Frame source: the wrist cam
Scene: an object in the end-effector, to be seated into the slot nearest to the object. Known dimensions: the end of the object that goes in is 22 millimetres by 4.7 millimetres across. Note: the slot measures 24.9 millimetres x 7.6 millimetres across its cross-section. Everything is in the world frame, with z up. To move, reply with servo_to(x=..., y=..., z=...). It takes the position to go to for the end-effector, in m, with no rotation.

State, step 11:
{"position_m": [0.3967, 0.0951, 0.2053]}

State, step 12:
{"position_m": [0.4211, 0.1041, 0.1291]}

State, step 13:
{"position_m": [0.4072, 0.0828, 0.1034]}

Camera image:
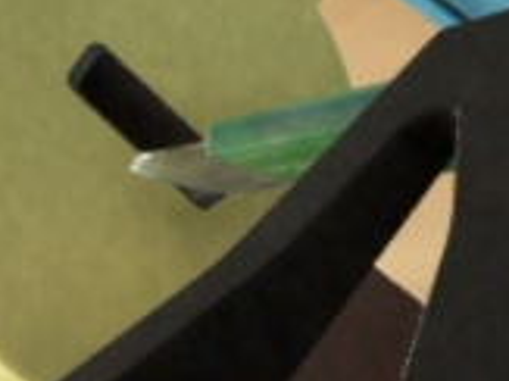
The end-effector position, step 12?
[0.4211, 0.1041, 0.1291]
